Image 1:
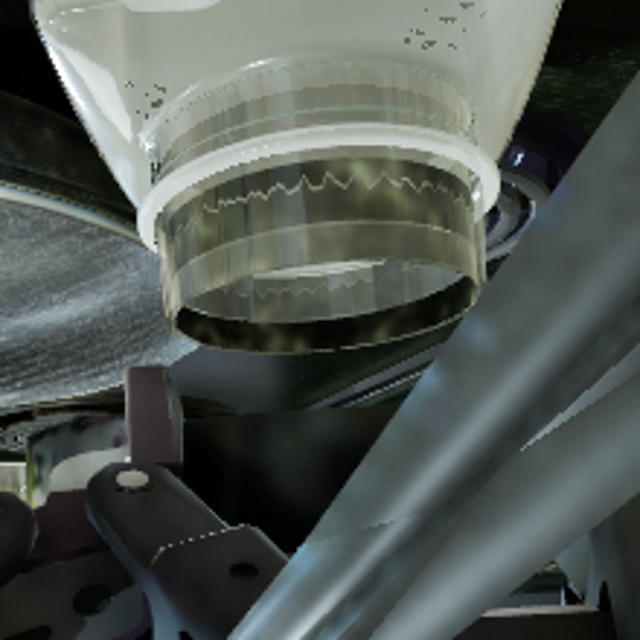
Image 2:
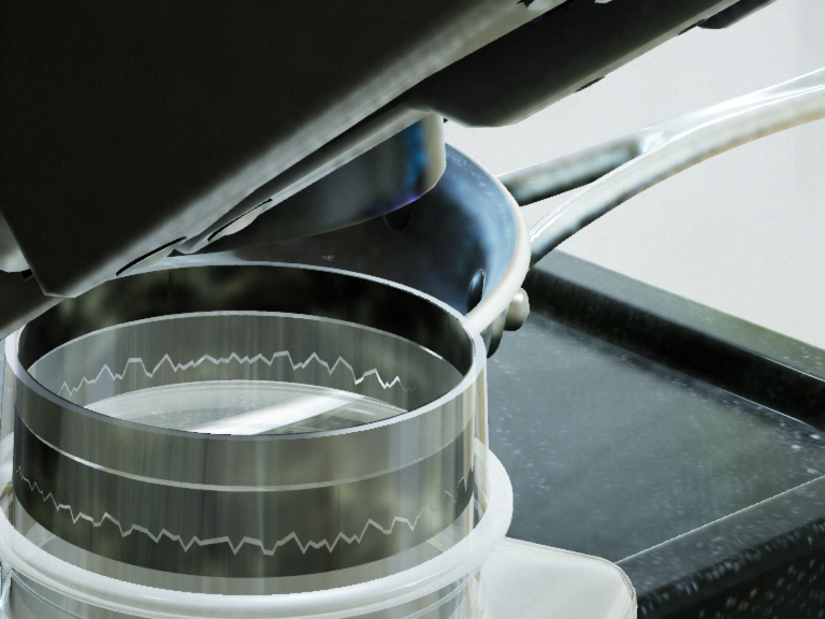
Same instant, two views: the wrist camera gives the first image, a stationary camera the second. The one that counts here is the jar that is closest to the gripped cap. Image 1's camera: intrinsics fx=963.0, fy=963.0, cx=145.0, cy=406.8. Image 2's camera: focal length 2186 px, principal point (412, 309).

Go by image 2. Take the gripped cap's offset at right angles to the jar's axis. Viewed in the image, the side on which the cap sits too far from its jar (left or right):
Left
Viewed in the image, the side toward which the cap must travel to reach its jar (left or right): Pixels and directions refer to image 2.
Right
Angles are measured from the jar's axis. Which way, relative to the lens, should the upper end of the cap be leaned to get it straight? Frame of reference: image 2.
Toward the lens
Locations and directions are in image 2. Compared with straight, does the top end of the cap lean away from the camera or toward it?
away
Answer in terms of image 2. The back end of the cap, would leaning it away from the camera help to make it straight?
No
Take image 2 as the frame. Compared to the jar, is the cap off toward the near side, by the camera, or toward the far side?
Toward the far side, 3.1 mm.
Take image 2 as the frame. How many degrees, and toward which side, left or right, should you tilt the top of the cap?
5.7 degrees, right
